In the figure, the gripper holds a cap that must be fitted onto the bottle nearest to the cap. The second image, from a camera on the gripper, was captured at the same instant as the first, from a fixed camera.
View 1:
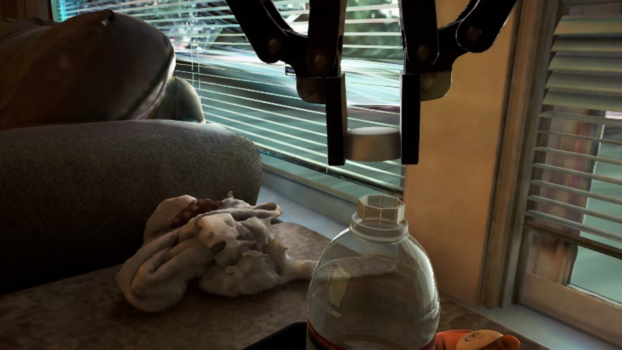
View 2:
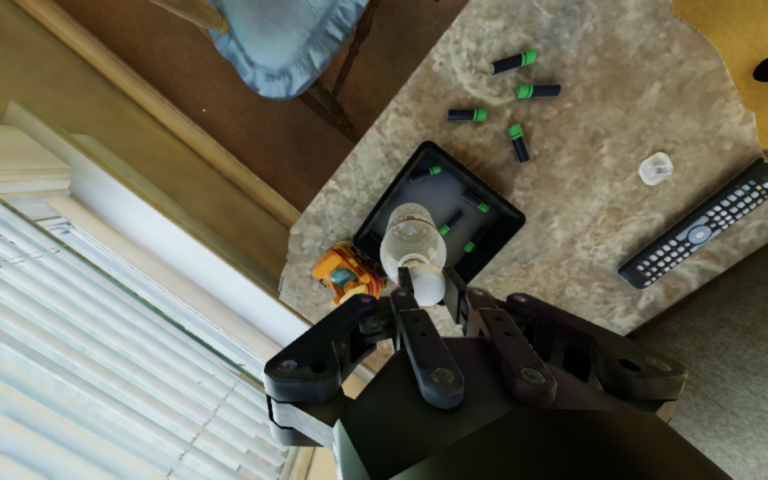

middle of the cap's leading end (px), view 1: (373, 155)
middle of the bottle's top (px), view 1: (381, 201)
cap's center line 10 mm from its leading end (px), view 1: (373, 132)
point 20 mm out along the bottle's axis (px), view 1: (385, 159)
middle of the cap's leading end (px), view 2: (424, 281)
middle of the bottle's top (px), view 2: (414, 276)
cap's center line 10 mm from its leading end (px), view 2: (426, 289)
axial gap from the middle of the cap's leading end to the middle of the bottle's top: 23.4 mm
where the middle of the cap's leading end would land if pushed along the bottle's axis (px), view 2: (421, 267)
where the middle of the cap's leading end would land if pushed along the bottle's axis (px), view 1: (369, 205)
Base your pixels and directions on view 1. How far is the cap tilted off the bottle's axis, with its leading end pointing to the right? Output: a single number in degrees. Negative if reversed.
5.4
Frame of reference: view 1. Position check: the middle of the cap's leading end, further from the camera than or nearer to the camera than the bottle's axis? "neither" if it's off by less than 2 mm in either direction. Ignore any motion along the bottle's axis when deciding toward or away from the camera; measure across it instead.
nearer
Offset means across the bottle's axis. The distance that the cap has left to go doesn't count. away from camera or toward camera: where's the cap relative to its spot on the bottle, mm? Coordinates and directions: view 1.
toward camera, 7.7 mm
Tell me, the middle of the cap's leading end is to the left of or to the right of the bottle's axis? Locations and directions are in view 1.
left
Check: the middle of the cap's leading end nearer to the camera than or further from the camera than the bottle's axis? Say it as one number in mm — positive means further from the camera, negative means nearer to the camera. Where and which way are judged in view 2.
-6.7
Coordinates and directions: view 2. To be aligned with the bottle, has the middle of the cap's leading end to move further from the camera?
yes
